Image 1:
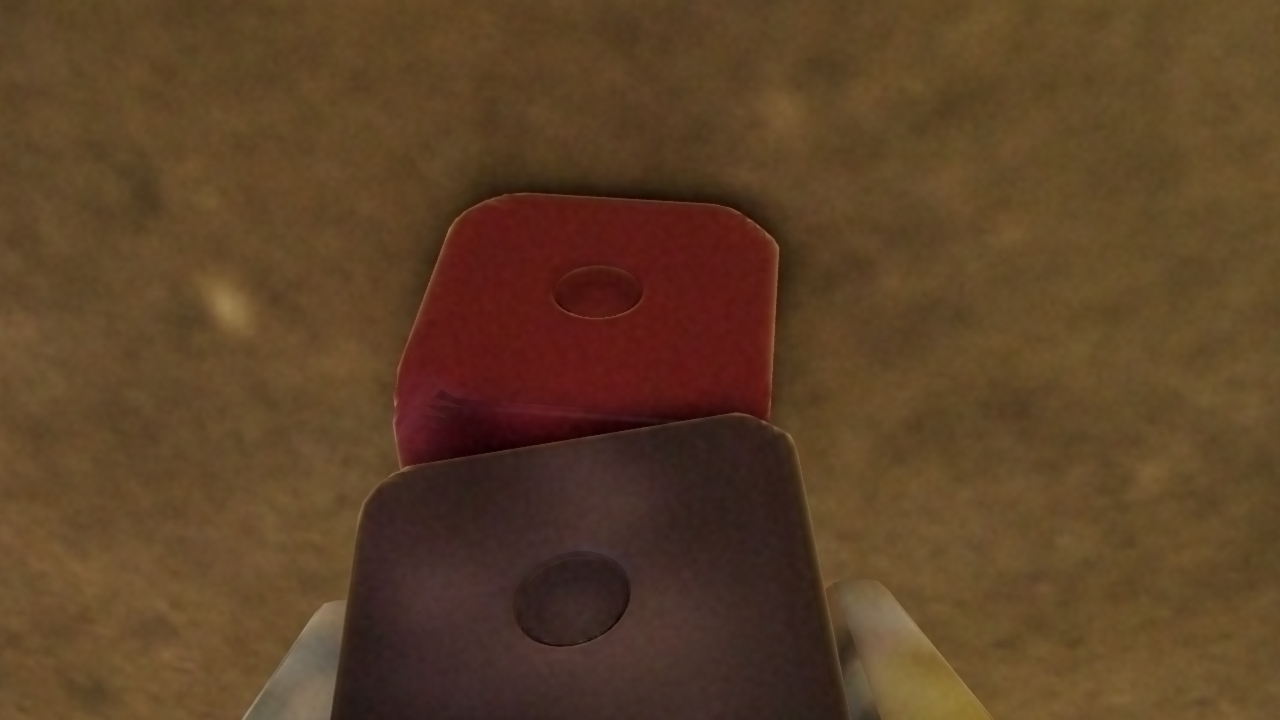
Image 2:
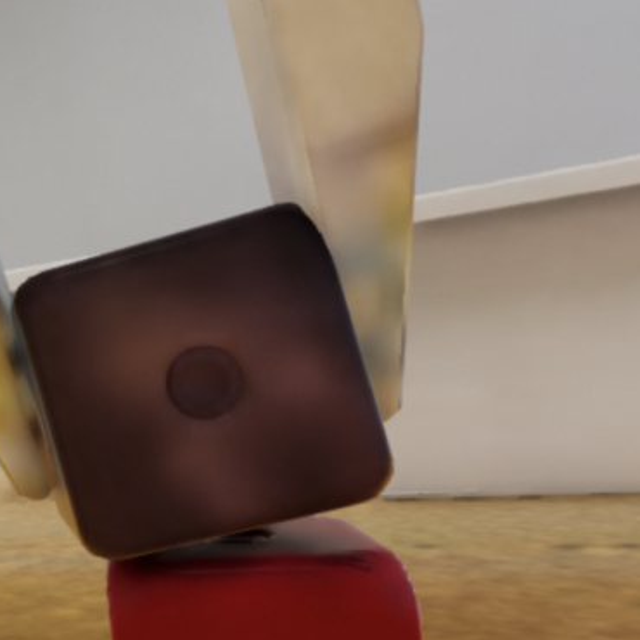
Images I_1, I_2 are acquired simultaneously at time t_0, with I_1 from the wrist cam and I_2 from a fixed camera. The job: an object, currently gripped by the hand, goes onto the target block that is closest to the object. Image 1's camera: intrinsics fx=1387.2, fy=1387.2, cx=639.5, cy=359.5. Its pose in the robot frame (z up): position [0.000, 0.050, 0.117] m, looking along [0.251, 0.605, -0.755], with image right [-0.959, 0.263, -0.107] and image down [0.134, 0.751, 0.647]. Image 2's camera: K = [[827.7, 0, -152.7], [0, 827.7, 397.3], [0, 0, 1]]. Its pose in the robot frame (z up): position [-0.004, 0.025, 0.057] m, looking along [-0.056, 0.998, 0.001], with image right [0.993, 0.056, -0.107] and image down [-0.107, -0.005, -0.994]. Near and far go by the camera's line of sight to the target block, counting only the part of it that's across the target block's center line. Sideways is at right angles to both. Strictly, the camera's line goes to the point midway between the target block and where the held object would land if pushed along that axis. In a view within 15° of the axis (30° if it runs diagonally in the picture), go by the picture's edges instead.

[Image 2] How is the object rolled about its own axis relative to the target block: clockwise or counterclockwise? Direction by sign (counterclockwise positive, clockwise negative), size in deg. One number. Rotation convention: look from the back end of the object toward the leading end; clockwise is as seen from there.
10
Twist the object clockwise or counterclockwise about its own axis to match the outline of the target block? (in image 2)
clockwise
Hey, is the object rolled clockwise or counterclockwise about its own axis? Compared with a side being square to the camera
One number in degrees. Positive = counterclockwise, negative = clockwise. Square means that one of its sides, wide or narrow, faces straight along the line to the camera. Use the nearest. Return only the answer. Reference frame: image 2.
12
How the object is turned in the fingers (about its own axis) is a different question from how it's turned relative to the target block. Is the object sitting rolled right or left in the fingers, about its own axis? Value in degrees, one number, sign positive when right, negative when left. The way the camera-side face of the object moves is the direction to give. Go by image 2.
10
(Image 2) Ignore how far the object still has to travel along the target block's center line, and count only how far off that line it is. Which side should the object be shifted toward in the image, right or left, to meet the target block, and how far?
Right, 3.2 mm
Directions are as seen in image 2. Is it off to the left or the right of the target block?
left
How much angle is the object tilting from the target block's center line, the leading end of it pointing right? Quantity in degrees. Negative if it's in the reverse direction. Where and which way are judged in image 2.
9
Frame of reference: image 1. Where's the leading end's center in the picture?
(608, 566)
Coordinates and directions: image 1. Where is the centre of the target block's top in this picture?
(577, 540)
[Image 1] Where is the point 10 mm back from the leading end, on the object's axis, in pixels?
(612, 657)
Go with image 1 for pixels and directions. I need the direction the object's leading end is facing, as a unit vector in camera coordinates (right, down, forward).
[-0.05, -0.65, 0.76]
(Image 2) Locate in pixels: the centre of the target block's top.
(234, 535)
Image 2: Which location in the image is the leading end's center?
(206, 515)
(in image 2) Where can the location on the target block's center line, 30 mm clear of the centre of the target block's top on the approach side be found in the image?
(210, 311)
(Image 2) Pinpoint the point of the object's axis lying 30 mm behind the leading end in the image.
(144, 300)
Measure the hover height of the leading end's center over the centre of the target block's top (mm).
3.0 mm
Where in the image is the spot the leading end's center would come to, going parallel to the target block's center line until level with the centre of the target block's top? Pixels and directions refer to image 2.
(208, 537)
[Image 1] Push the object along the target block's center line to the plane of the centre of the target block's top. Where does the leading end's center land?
(612, 541)
